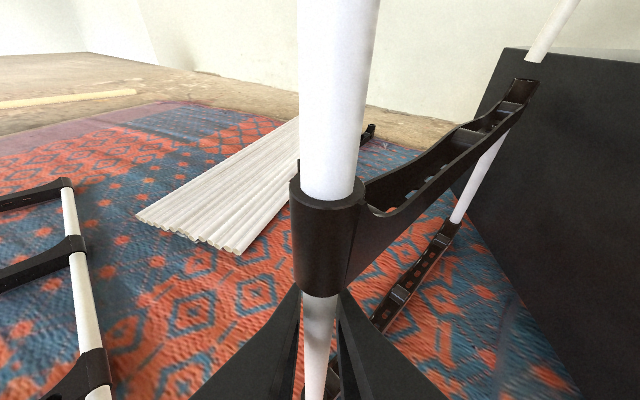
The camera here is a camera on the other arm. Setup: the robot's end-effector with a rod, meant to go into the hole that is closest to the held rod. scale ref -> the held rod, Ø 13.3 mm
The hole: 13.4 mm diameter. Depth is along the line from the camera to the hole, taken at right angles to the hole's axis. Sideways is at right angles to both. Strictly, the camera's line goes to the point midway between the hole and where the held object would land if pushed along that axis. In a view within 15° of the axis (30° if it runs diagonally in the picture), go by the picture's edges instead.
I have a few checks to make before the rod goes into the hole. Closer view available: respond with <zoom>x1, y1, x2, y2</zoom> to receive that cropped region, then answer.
<zoom>470, 0, 580, 110</zoom>
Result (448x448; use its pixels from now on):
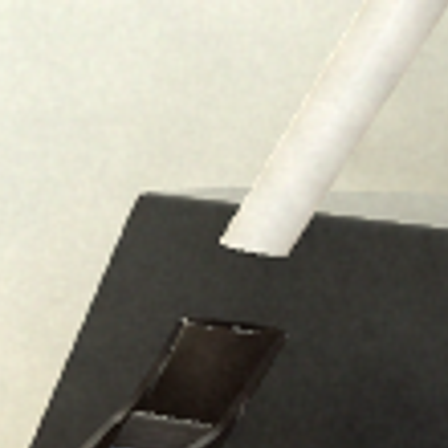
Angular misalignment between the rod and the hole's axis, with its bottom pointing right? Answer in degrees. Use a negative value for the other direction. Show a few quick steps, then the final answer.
Bottom at (252, 248)
30 mm back along its center line: (355, 83)
If it were straight, that would be at (336, 82)
The difference has a component of 19.5 px right
At about 6.13 px/mm, that's 19.5 / 6.13 = 3.2 mm
Its top leans asin(3.2 / 30) = 6° that way, so its bottom points left
So: -6
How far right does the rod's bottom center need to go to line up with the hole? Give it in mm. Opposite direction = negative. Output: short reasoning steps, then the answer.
Bottom at (252, 248), hole at (233, 326)
Gap along the axis ≈ 15.5 mm
Pushed straight in, it lands at (214, 323)
Its miss has a component of 18.8 px left
Scale that way ≈ 5.12 px/mm
Offset = 18.8 / 5.12 = 3.7 mm
So: 3.7
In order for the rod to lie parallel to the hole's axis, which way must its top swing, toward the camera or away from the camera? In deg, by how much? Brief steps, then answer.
If it were straight, the rod would be seen about 86° from end-on
It's seen about 85° from end-on
Its top leans 86 - 85 = 1° toward the camera, so its bottom points away from the camera
So: Away, 1°
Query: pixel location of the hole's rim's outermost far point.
(235, 322)
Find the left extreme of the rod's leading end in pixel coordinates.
(219, 242)
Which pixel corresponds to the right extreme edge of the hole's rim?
(268, 330)
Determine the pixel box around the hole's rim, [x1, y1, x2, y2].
[198, 320, 267, 331]
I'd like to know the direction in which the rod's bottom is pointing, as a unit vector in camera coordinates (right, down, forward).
[-0.09, 0.74, 0.67]
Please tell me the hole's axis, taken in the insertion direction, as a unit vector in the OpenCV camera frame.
[-0.02, 0.80, 0.61]
